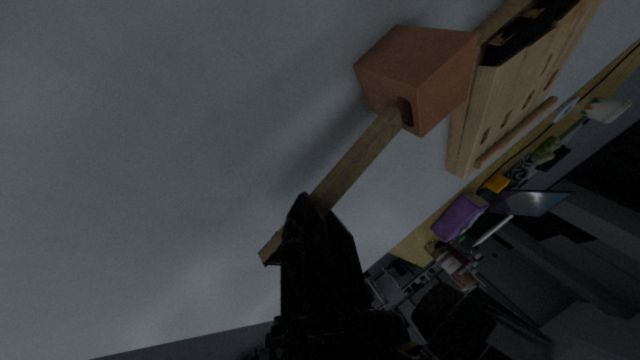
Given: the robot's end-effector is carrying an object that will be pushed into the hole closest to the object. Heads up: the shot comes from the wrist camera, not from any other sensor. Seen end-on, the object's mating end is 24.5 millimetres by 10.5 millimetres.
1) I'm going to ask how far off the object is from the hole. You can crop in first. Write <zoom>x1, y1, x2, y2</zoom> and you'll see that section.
<zoom>320, 50, 490, 220</zoom>
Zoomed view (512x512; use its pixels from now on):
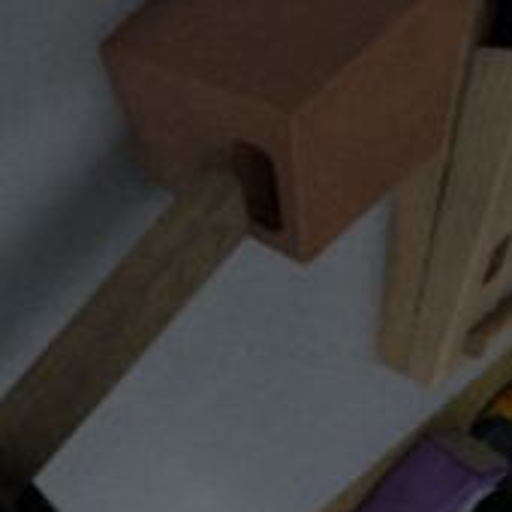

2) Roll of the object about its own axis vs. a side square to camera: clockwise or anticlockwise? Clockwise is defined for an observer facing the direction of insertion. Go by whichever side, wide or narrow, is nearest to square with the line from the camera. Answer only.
anticlockwise

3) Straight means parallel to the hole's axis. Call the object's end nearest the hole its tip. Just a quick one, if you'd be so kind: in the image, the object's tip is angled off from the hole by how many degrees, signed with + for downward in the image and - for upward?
-7°

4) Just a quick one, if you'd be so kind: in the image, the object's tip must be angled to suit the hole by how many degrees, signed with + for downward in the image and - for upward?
+7°

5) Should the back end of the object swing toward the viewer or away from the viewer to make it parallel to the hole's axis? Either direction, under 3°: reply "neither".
neither

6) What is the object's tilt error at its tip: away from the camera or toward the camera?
The tip is off by 2° away from the camera.

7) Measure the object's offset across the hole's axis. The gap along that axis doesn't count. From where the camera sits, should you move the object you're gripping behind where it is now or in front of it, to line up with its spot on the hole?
In front

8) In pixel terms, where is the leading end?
(229, 199)

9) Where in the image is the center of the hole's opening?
(257, 189)

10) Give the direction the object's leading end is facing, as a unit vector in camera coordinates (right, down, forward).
[0.66, -0.75, -0.02]

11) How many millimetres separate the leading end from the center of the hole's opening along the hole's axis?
1 mm

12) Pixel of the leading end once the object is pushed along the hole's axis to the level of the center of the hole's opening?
(232, 195)

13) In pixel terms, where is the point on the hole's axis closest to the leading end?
(253, 192)
